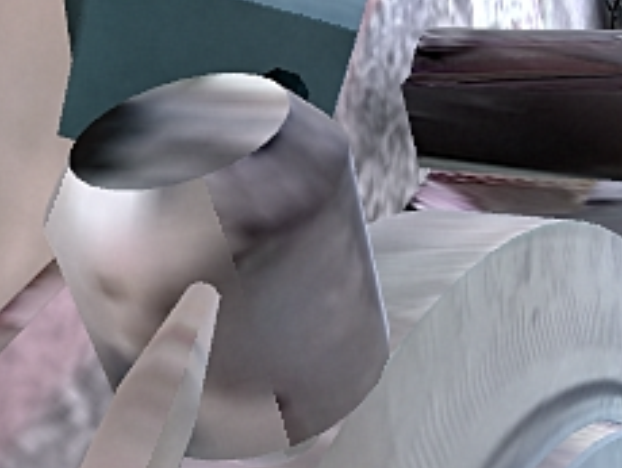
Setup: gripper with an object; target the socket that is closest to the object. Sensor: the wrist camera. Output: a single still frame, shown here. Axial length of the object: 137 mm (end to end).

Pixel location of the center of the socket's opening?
(280, 95)

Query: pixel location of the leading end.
(203, 296)

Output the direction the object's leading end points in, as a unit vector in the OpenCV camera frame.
[0.29, -0.41, 0.87]

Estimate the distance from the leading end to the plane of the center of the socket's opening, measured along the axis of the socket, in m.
0.070

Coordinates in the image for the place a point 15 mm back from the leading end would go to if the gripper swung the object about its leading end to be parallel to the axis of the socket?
(174, 370)

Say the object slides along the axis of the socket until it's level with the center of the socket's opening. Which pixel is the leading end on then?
(287, 82)

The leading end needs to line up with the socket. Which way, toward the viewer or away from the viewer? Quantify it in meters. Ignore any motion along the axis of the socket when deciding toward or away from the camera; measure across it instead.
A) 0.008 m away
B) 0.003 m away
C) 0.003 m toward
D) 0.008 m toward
B

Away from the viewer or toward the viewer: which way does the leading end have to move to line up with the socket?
Away

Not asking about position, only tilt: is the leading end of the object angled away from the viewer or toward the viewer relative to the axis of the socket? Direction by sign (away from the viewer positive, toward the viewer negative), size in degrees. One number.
-4.2

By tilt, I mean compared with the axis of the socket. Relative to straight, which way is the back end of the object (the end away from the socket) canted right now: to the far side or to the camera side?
Far side
